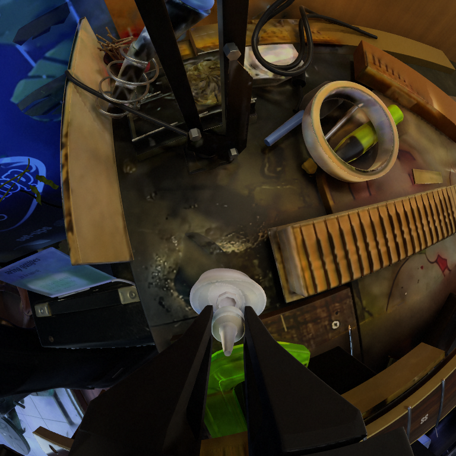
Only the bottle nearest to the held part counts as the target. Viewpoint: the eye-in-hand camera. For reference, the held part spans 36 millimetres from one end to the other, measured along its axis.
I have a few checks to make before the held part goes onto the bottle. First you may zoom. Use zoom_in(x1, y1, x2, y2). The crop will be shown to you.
zoom_in(170, 260, 280, 370)
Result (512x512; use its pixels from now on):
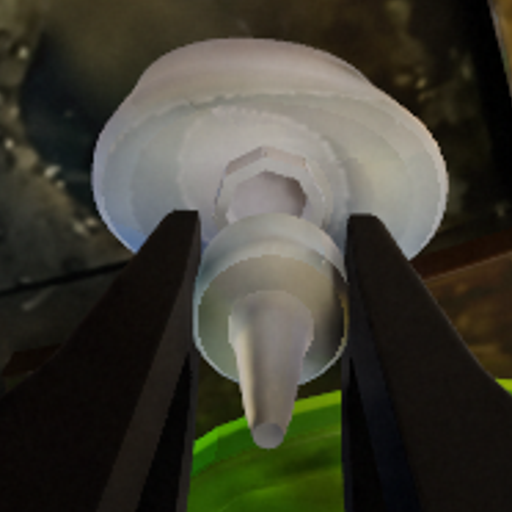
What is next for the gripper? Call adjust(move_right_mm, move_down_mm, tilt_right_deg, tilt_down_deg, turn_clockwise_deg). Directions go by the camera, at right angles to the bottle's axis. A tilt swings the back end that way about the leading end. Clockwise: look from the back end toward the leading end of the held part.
adjust(-0.2, -7.6, 2, -3, 0)
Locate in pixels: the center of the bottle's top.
[269, 212]
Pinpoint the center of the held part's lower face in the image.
[271, 284]
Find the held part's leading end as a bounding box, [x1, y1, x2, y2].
[196, 212, 347, 352]
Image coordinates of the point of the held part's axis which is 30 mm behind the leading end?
[268, 406]
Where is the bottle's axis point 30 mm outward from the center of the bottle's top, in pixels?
[279, 294]
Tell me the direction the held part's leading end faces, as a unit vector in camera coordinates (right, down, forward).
[0.01, 0.06, 1.00]
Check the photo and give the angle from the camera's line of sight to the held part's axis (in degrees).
19.9 degrees
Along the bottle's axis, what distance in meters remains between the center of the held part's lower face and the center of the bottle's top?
Hard to tell when looking along the axis: probably 0.000 to 0.005 m. A side view would help.
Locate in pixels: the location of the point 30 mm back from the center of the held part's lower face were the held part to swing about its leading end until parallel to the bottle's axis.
[282, 389]
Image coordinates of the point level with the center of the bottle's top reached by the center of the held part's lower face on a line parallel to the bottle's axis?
[271, 278]
